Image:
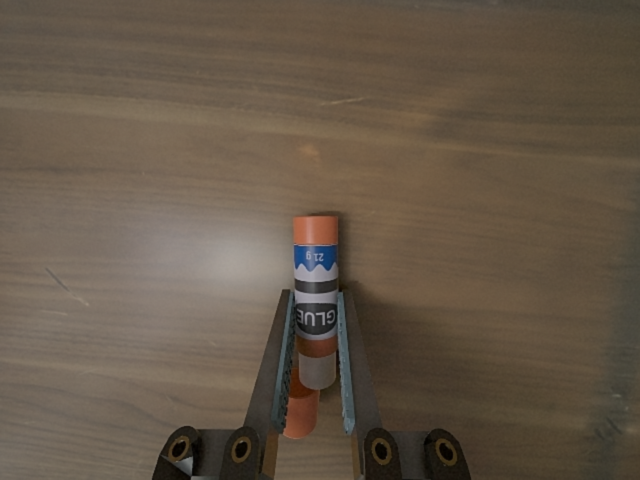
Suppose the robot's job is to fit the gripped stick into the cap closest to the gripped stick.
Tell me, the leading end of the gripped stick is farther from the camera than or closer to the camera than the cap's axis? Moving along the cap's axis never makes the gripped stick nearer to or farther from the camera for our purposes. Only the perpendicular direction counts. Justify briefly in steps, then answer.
Leading end at (317, 375), cap at (299, 381)
Gap along the axis ≈ 3.3 mm
Pushed straight in, it lands at (317, 380)
Its miss has a component of 2.3 px farther from the camera
Scale that way ≈ 1.2 px/mm
Offset = 2.3 / 1.2 = 1.9 mm
Final answer: Farther
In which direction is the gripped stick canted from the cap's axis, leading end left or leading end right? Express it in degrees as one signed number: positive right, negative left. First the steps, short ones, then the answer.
Leading end at (317, 375)
50 mm back along its center line: (316, 297)
If it were straight, that would be at (323, 297)
The difference has a component of 6.9 px left
At about 1.64 px/mm, that's 6.9 / 1.64 = 4.2 mm
Its back end leans asin(4.2 / 50) = 5° that way, so its leading end points right
Final answer: 5
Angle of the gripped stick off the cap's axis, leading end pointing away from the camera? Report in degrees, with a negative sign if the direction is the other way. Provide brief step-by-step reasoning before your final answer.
If it were straight, the gripped stick would be seen about 53° from end-on
It's seen about 53° from end-on
Its back end leans 53 - 53 = 0°
Final answer: 0
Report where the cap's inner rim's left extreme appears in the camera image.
(280, 380)
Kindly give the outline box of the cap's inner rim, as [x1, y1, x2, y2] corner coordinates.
[280, 368, 317, 396]
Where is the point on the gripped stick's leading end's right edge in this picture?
(335, 375)
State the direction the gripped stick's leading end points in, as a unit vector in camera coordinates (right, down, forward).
[0.01, 1.00, 0.08]
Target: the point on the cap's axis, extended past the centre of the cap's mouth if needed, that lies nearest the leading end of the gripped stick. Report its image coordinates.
(299, 376)
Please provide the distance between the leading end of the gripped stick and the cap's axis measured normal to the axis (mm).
11.1
